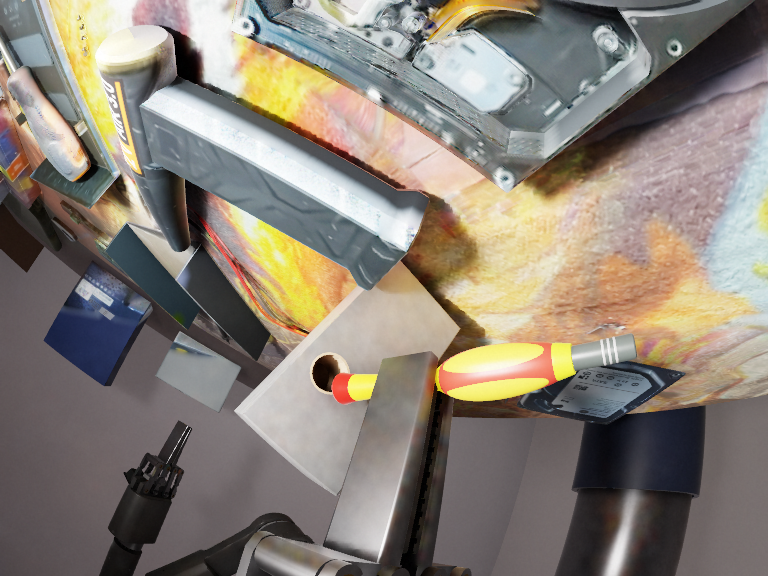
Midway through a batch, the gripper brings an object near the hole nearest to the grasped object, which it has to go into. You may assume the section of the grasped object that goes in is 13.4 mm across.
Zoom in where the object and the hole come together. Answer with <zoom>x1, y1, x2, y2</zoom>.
<zoom>260, 330, 390, 460</zoom>
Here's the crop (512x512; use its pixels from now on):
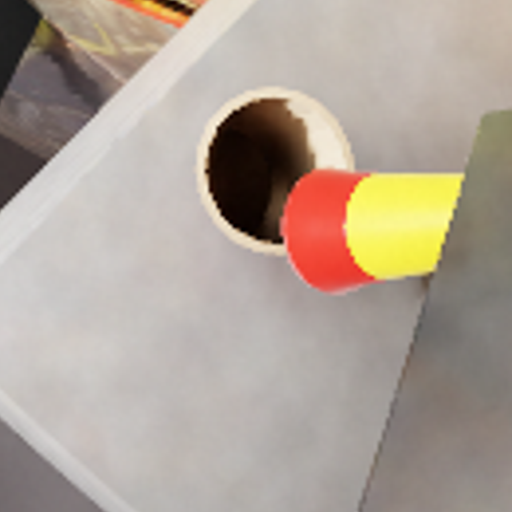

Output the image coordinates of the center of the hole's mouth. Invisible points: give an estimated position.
[276, 170]

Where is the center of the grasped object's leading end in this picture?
[320, 231]

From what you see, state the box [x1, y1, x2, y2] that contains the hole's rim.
[206, 97, 345, 244]

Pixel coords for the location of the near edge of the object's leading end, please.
[275, 241]

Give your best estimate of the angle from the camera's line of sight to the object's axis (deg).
45°

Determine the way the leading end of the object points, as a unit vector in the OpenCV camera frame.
[-0.78, 0.23, 0.58]

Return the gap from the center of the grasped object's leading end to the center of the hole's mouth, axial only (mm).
6.4 mm

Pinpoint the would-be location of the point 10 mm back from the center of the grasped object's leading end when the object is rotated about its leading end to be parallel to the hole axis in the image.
[357, 227]

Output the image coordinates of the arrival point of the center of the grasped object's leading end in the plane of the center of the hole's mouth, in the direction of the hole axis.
[299, 233]

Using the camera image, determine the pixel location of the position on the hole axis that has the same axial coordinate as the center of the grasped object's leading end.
[297, 165]

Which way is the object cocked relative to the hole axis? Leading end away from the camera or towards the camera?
Towards

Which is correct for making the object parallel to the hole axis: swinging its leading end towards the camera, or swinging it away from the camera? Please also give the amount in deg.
Away, 23°

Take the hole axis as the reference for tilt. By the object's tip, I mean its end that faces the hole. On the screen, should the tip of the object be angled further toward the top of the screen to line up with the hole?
No

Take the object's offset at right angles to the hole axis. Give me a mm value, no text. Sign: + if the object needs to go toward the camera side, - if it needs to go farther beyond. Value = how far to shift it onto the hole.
1.3

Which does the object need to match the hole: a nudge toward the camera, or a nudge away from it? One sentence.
It needs a nudge toward the camera.
